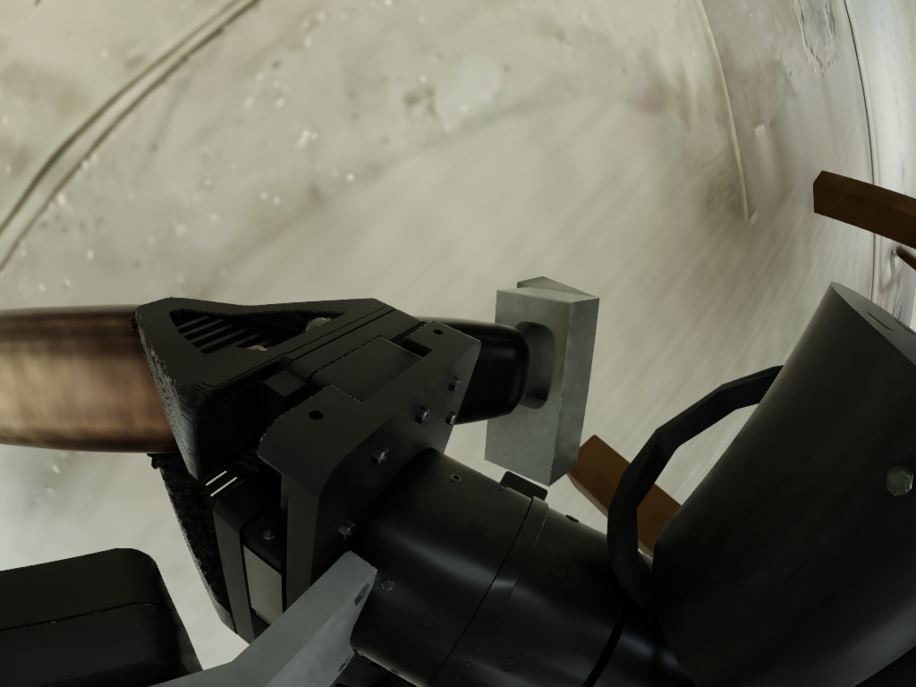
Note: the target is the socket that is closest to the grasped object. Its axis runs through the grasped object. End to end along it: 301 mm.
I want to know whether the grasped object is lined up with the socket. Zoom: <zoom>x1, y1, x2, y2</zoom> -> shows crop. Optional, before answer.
<zoom>420, 280, 600, 460</zoom>
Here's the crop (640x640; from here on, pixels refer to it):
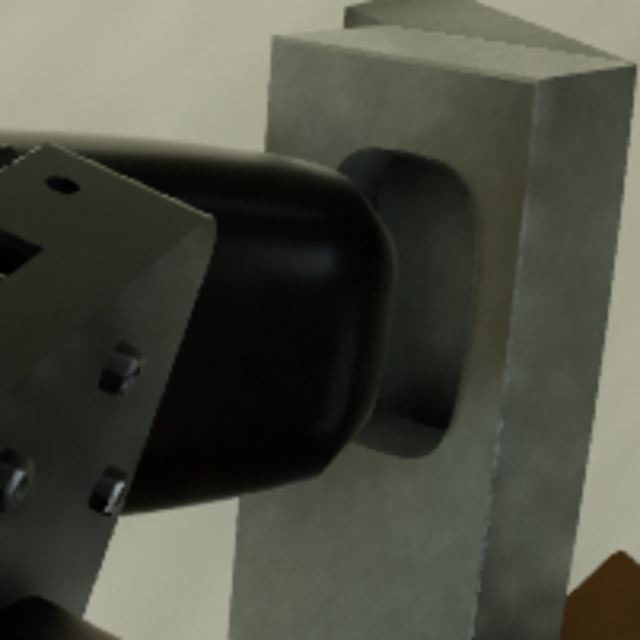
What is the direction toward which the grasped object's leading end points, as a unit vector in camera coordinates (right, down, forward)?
[0.88, 0.00, 0.47]
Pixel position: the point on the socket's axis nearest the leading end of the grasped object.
(346, 320)
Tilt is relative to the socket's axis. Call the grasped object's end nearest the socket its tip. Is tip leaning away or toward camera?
toward
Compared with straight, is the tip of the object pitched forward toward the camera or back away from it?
The tip is pitched forward toward the camera.
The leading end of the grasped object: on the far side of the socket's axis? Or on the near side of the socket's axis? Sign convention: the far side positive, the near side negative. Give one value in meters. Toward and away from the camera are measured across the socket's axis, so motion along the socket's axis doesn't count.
-0.0021
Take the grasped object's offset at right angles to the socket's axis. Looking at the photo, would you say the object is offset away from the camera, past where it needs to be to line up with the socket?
No
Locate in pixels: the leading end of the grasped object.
(360, 320)
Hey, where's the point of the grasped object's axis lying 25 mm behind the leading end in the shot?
(190, 327)
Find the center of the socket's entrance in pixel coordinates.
(390, 305)
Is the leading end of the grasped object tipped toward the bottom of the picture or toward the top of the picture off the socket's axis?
Down
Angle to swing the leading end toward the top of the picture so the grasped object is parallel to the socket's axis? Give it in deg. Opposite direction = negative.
+13
